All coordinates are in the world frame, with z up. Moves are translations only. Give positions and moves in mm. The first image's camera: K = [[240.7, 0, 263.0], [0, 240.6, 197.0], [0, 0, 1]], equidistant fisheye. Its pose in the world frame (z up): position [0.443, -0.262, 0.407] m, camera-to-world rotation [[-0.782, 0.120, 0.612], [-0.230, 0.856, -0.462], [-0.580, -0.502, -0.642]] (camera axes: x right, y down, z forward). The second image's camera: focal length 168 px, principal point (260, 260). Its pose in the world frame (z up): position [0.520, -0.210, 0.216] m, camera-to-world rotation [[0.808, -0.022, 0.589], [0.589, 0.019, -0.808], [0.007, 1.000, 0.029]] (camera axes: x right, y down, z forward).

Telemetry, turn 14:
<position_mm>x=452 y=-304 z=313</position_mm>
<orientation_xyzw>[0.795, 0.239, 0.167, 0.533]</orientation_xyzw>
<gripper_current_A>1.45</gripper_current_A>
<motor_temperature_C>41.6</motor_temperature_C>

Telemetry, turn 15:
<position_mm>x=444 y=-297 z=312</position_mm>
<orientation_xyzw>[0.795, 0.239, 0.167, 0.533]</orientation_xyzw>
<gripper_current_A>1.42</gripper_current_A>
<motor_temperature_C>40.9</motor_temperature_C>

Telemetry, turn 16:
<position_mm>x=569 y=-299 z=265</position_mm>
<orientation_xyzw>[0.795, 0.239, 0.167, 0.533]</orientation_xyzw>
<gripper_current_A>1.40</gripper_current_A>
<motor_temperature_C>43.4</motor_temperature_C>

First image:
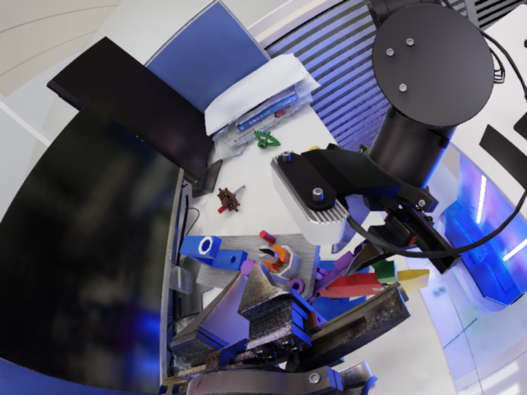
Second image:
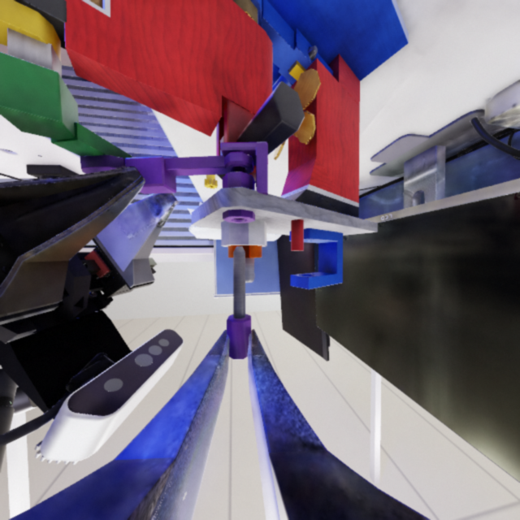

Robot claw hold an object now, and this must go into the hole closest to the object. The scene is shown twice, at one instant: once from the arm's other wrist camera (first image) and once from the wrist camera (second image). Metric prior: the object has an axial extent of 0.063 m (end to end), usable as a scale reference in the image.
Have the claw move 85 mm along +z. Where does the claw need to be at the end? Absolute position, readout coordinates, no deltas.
x=569 y=-299 z=350
